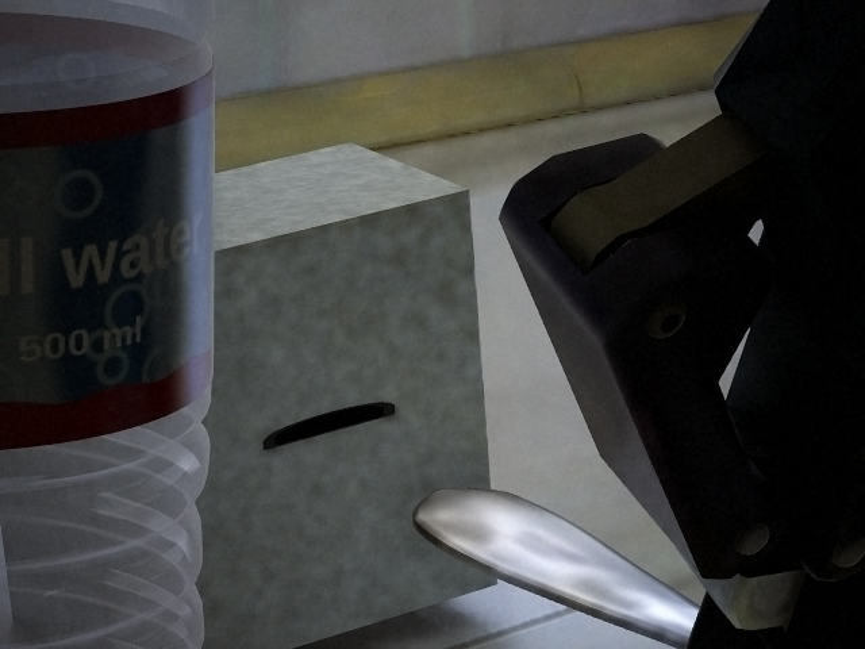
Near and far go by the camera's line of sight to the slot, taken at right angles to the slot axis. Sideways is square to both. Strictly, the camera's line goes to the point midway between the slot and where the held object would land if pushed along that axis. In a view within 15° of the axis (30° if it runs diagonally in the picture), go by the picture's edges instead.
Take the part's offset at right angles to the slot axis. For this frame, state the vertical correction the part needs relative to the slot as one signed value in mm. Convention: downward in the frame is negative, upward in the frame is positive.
+1.8 mm

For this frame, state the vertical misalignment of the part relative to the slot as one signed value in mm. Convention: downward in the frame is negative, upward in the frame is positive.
-1.8 mm

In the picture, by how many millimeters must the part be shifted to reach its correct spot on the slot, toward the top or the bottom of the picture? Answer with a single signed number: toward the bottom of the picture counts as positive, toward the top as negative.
-1.8 mm

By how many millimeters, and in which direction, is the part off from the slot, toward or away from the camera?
4.2 mm away from the camera

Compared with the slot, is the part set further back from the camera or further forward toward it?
Further back
